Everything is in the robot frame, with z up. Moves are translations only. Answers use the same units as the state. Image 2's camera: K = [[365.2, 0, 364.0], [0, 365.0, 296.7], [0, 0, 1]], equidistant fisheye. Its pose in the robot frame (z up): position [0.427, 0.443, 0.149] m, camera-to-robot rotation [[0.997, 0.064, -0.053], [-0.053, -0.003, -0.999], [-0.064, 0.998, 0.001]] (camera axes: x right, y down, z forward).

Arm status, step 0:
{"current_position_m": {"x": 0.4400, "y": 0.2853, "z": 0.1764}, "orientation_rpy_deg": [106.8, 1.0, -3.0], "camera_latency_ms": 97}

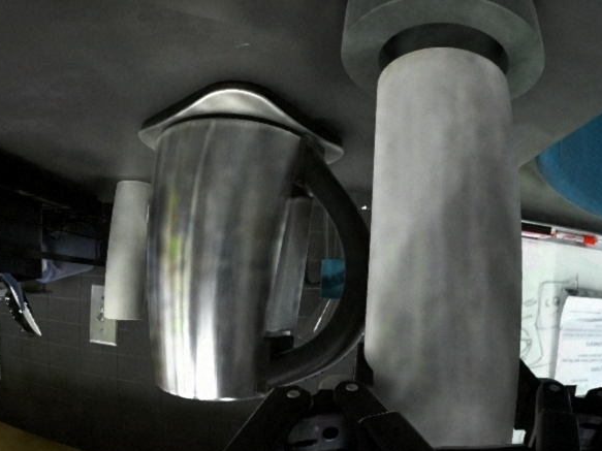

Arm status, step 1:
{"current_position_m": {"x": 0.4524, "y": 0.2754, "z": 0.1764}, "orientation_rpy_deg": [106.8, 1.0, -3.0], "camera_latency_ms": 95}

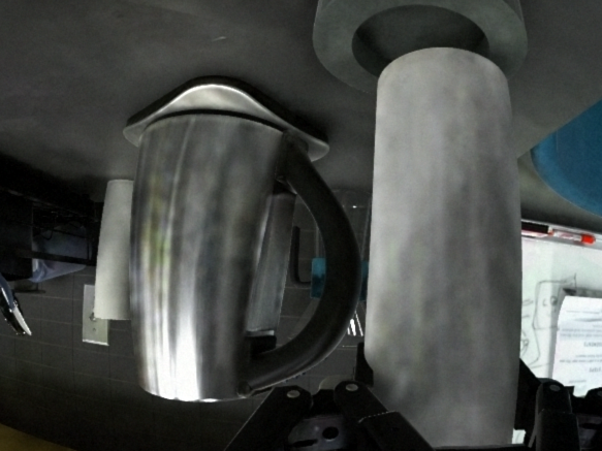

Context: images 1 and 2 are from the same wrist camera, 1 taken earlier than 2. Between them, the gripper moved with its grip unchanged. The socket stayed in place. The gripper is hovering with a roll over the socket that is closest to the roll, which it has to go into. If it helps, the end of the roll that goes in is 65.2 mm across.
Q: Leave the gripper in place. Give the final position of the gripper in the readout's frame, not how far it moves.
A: {"x": 0.4524, "y": 0.2754, "z": 0.1764}
